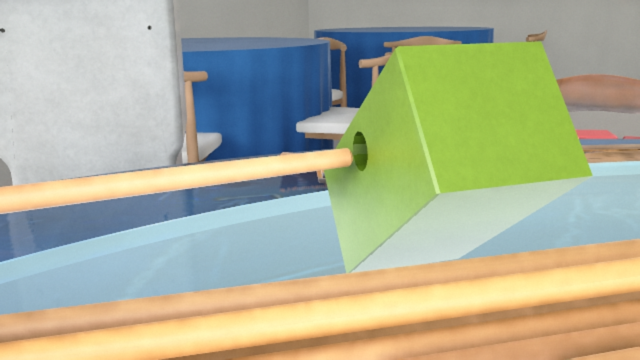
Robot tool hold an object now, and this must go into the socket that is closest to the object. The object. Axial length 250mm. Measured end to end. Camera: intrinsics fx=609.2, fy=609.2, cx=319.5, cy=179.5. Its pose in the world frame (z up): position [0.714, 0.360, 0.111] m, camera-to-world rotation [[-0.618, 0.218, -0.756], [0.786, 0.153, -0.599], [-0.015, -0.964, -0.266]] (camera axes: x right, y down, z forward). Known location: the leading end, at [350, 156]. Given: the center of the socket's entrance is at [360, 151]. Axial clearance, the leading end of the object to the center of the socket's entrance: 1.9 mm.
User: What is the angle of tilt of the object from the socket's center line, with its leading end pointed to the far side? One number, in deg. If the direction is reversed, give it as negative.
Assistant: 0
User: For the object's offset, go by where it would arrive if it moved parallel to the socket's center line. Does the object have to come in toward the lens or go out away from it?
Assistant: in
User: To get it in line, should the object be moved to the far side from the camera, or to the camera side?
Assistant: To the camera side, 3.0 mm.
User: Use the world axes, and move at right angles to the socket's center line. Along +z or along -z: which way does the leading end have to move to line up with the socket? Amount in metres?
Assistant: 0.0020 m +z
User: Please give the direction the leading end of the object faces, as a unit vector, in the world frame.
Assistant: [-0.83, 0.55, 0.03]
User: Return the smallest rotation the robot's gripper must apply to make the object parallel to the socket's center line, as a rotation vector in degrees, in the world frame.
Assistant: [-1, -1, 0]
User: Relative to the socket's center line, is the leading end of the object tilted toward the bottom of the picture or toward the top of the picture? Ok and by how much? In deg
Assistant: 2° up
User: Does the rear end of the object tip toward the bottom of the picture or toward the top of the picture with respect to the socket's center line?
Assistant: Down
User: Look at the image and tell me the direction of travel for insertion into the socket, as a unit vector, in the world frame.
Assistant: [-0.83, 0.56, 0.00]
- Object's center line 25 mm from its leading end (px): [264, 167]
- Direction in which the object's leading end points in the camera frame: [0.95, -0.13, 0.29]
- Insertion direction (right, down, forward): [0.95, -0.10, 0.29]
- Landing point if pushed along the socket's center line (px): [356, 156]
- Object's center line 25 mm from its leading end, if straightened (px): [263, 164]
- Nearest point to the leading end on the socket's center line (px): [353, 151]
